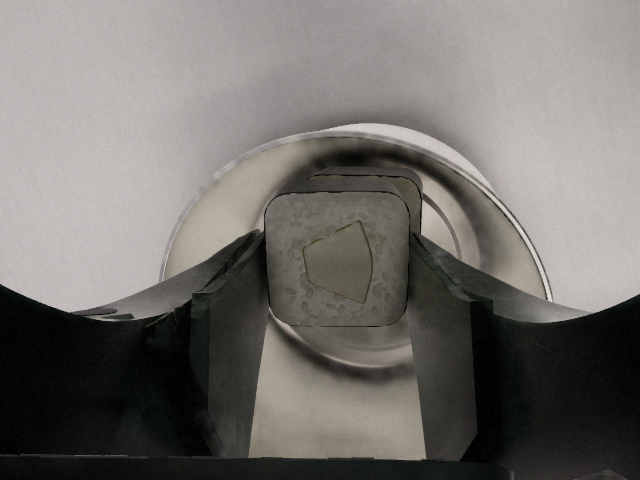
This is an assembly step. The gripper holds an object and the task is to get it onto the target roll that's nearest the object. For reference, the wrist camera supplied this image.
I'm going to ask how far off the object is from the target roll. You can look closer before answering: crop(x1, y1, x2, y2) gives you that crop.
crop(250, 100, 500, 350)
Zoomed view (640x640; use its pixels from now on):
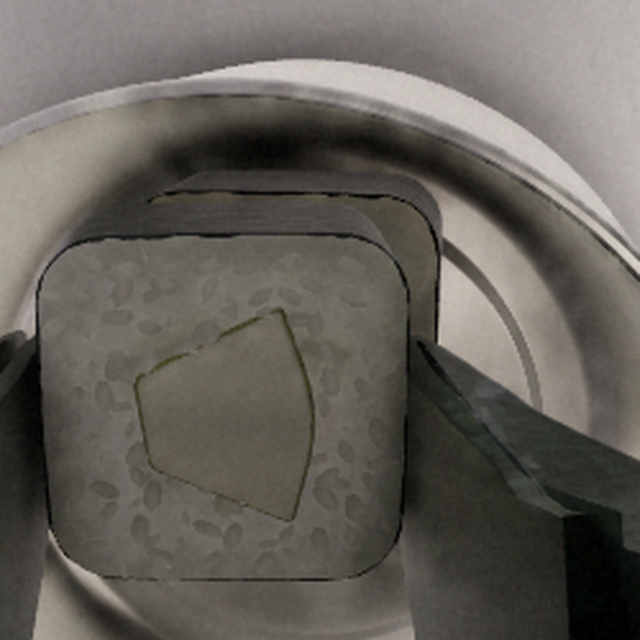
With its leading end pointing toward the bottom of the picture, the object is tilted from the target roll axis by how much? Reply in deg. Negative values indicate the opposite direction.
-1
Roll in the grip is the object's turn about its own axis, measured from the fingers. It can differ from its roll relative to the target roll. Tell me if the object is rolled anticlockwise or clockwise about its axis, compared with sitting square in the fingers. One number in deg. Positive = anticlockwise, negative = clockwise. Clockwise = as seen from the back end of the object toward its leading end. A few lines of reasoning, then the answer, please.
Across its leading end, its midline runs from (69, 358) to (385, 355)
Square in the fingers, that would run from (69, 358) to (385, 356)
So it's rolled about 0°
Answer: 0
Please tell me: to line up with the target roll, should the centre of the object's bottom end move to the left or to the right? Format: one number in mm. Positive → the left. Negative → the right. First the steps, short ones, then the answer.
Leading end at (226, 357), target roll at (274, 349)
Gap along the axis ≈ 6.4 mm
Pushed straight on, it lands at (235, 344)
Its miss has a component of 39.4 px to the left
Scale that way ≈ 7.34 px/mm
Offset = 39.4 / 7.34 = 5.4 mm
Answer: -5.4
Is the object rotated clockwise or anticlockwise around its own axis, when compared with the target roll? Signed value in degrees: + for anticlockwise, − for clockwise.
1
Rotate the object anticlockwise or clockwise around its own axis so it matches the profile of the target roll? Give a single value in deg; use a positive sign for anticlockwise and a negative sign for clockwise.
-1
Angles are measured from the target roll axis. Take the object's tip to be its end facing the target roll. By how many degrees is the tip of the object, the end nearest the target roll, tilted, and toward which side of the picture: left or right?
10° to the left
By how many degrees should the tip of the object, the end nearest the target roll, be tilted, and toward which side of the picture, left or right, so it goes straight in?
10° to the right
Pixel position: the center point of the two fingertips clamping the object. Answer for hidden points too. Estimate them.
(222, 287)
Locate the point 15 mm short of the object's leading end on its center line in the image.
(223, 393)
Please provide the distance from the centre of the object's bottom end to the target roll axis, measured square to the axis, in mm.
5.4
